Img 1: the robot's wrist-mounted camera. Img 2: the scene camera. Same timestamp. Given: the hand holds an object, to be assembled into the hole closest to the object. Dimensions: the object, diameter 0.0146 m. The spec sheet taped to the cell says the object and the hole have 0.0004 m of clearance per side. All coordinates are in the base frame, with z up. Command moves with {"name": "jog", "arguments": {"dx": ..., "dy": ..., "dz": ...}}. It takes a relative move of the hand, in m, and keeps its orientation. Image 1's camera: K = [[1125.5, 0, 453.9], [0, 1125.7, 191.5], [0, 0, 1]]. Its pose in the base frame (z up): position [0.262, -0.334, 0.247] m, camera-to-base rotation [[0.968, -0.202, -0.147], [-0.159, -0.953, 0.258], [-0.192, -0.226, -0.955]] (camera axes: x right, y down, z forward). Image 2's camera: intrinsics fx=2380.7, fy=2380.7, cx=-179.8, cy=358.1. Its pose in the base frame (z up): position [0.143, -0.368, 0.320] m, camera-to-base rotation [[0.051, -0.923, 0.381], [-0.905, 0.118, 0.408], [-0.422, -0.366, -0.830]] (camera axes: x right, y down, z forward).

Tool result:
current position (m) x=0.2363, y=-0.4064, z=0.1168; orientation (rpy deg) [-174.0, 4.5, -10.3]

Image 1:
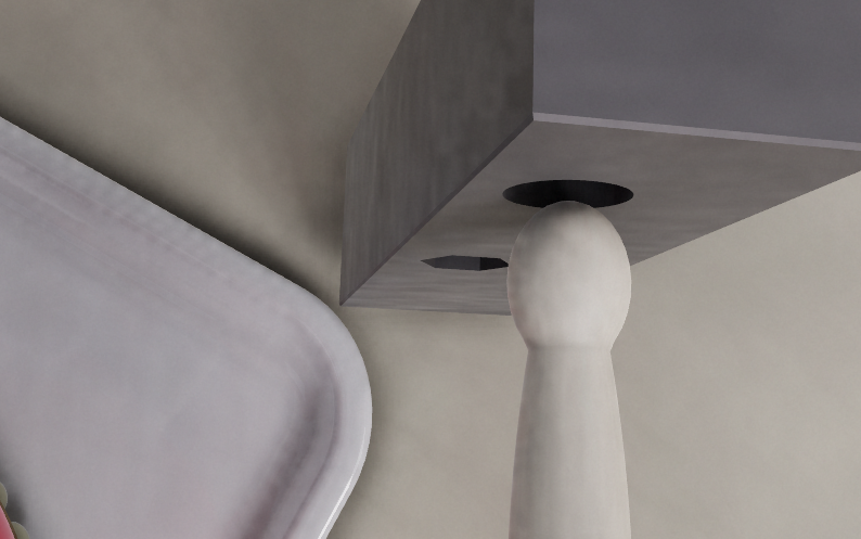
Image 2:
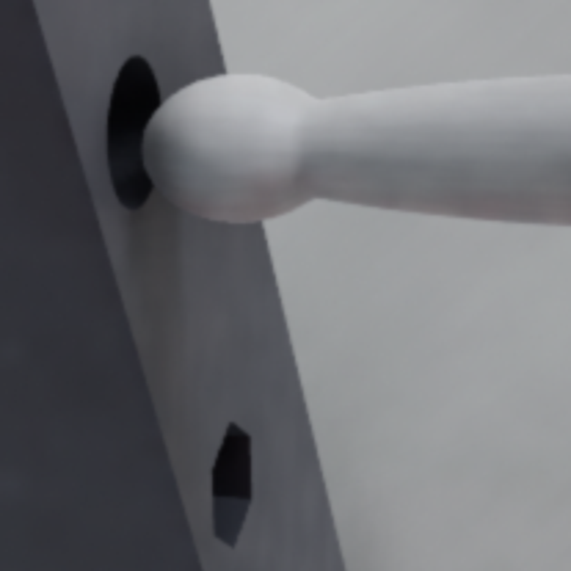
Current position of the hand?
x=0.2363, y=-0.4064, z=0.1168
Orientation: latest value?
[-174.0, 4.5, -10.3]
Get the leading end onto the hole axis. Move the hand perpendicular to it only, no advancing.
{"name": "jog", "arguments": {"dx": 0.0002, "dy": 0.0000, "dz": 0.0030}}
